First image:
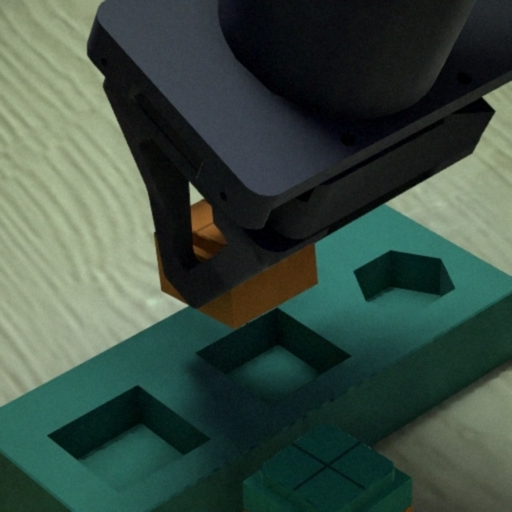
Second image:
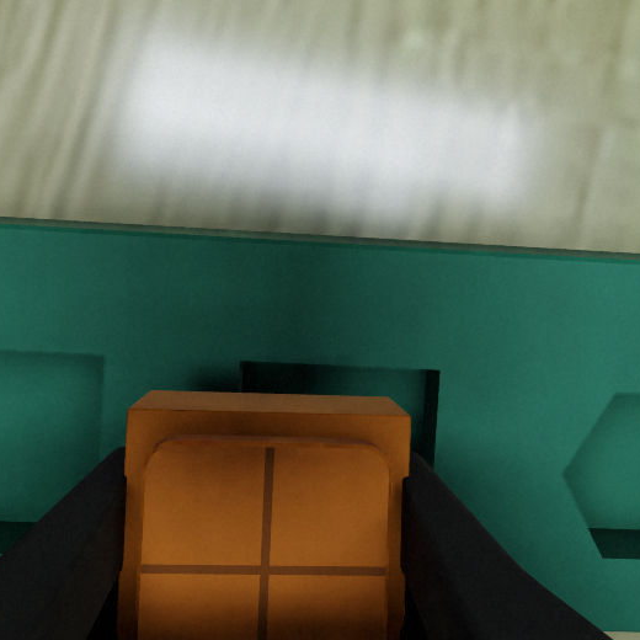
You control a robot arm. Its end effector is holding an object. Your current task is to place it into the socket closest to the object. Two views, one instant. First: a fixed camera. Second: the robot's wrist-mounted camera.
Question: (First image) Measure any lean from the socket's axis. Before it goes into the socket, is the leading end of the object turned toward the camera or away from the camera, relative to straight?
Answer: toward
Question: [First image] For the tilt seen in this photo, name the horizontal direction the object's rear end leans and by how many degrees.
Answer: Left, 3°
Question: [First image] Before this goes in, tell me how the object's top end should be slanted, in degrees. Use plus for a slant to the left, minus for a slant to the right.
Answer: -3°
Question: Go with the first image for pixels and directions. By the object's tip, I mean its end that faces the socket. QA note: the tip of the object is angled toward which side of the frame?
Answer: Right
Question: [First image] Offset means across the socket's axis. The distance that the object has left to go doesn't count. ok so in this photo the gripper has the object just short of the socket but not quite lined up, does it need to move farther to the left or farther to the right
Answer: farther to the right
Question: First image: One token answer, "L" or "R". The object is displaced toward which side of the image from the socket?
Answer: L
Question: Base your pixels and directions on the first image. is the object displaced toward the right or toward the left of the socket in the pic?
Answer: toward the left
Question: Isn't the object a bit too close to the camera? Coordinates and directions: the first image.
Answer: Yes
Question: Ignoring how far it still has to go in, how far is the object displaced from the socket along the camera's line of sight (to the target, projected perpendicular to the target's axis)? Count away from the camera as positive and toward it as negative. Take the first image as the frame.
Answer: -5.7 mm
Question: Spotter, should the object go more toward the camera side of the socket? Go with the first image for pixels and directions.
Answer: No
